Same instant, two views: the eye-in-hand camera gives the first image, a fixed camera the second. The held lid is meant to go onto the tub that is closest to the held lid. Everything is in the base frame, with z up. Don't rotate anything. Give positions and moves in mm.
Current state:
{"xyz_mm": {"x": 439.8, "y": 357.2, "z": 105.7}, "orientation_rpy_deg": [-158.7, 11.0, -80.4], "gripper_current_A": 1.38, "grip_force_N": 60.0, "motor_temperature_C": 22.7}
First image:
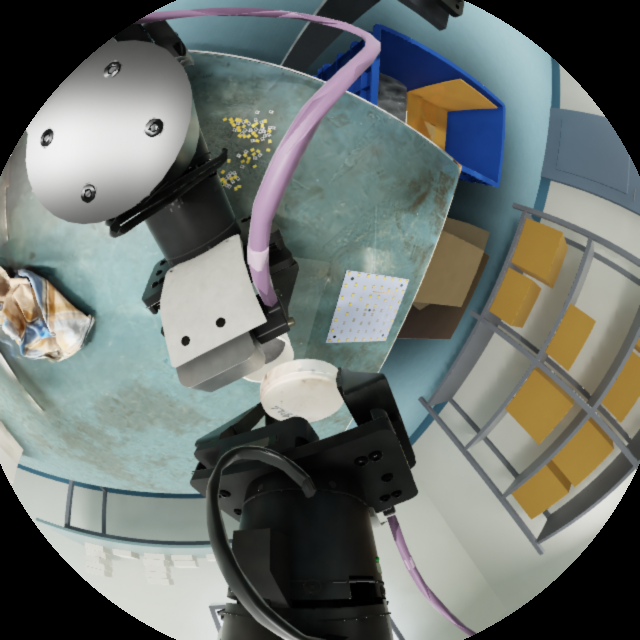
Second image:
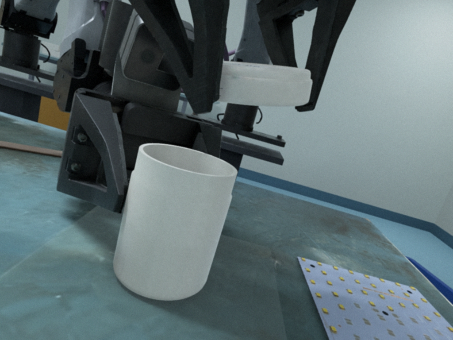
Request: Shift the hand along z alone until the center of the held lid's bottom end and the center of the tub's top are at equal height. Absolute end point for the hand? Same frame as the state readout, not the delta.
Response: {"x": 439.8, "y": 357.2, "z": 66.3}
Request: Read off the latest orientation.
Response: [-158.7, 11.0, -80.4]
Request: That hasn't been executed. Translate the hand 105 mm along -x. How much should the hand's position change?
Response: {"x": -105.0, "y": 0.0, "z": 0.0}
